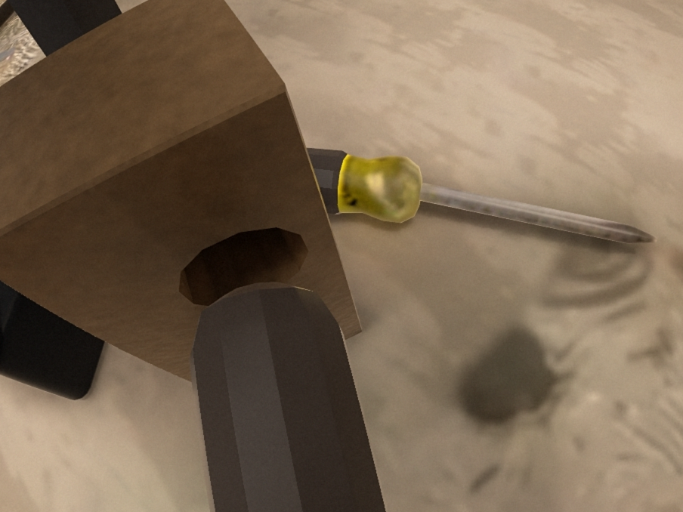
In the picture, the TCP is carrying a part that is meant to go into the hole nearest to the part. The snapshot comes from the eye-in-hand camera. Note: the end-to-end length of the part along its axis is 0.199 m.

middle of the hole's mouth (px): [244, 271]
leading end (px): [256, 296]
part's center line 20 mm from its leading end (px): [281, 418]
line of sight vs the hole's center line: 60°
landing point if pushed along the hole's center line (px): [239, 253]

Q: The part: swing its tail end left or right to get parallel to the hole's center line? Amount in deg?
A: 9° right

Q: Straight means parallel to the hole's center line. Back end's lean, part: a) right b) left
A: b

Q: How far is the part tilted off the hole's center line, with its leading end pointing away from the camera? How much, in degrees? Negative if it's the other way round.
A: -4

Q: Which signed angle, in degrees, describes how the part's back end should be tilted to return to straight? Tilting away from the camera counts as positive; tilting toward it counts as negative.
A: -4°

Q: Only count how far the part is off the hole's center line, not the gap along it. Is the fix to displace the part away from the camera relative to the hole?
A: Yes

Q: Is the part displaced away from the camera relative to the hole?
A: No
